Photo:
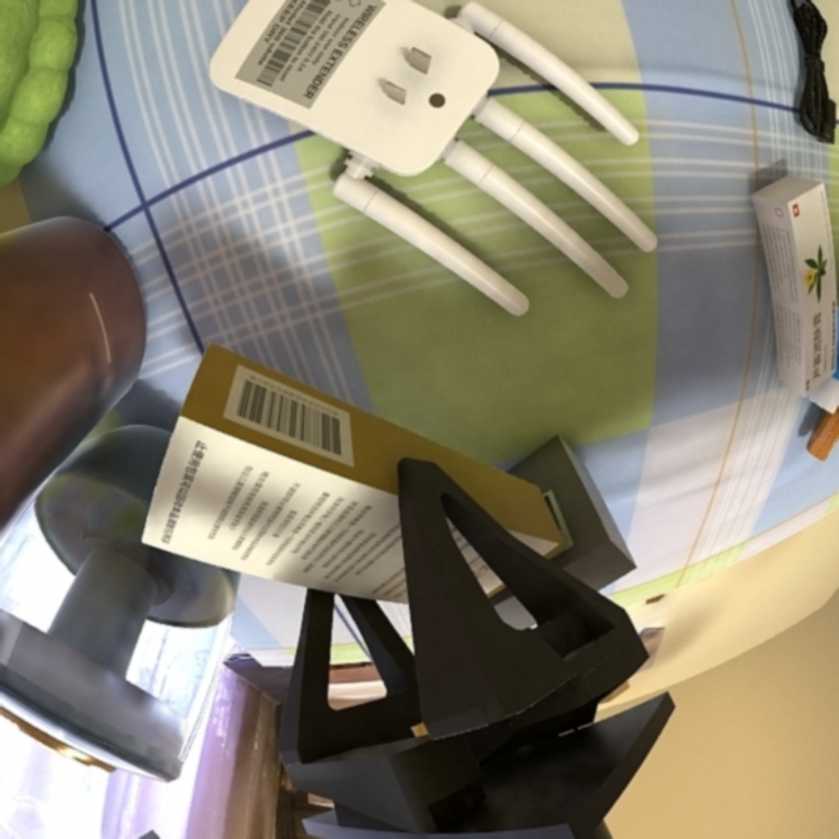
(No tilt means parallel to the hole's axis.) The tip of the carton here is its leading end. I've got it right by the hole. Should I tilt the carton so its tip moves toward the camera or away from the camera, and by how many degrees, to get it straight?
Tip toward the camera, 5°
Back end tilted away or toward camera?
toward
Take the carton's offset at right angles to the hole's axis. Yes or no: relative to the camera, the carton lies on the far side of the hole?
No
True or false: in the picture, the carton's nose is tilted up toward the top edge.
True
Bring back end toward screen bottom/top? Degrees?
Toward screen top, 14°
